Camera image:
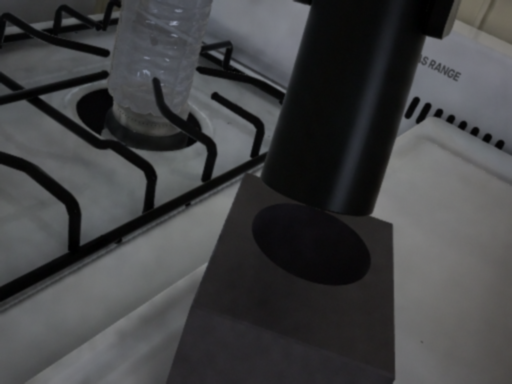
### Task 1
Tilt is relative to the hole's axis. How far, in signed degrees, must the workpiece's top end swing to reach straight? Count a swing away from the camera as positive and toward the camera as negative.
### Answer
-17°
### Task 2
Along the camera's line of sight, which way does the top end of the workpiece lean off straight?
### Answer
Away from the camera
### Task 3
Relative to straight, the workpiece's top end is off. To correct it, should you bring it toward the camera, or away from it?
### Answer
toward
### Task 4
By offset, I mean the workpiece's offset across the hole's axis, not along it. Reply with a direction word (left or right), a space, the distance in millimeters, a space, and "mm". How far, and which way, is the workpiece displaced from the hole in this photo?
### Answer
left 5.0 mm
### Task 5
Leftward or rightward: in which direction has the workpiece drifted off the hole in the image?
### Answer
Leftward
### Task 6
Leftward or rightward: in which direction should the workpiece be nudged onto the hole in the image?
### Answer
Rightward
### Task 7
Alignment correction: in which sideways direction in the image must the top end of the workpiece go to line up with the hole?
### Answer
Right
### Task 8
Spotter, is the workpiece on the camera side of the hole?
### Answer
No
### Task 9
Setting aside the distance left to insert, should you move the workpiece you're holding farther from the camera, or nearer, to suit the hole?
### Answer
Nearer
